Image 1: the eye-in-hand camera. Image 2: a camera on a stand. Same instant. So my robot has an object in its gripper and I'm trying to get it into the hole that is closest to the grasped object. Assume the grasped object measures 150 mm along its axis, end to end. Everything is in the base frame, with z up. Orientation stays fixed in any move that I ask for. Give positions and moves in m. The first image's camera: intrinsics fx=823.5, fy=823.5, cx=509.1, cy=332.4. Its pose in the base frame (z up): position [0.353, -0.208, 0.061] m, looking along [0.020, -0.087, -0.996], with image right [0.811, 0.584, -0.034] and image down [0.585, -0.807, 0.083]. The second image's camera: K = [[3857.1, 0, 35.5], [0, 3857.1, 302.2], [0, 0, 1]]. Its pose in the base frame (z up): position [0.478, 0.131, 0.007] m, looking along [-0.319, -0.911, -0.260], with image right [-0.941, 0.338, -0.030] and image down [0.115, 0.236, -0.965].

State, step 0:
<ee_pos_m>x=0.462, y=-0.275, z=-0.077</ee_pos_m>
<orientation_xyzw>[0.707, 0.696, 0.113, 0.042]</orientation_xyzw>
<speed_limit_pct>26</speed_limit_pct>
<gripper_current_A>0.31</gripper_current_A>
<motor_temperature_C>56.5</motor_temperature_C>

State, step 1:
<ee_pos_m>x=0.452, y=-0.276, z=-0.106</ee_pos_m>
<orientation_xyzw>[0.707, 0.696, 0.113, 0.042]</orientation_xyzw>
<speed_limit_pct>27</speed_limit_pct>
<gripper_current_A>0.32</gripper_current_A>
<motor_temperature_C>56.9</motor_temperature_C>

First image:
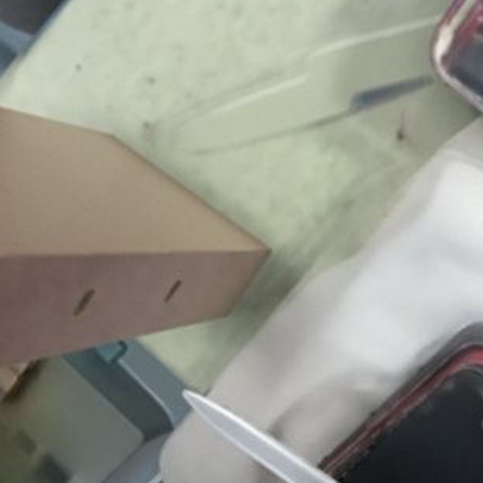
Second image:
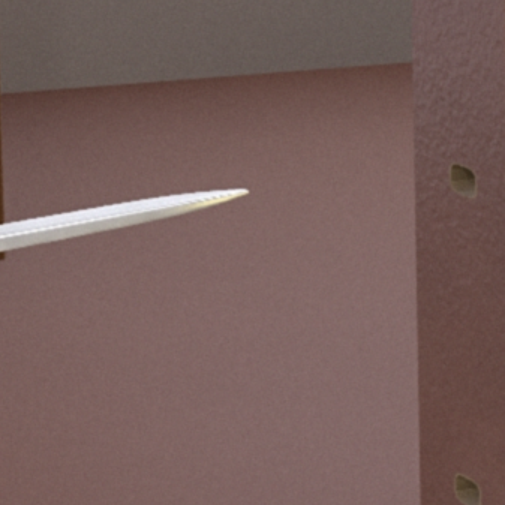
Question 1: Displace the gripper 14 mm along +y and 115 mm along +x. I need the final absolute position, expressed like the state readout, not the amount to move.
x=0.567, y=-0.262, z=-0.106
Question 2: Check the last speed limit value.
27%
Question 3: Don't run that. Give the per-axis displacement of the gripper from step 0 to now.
x=-0.010, y=-0.001, z=-0.029
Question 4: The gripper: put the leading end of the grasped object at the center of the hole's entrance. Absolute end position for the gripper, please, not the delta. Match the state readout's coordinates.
x=0.426, y=-0.273, z=-0.107
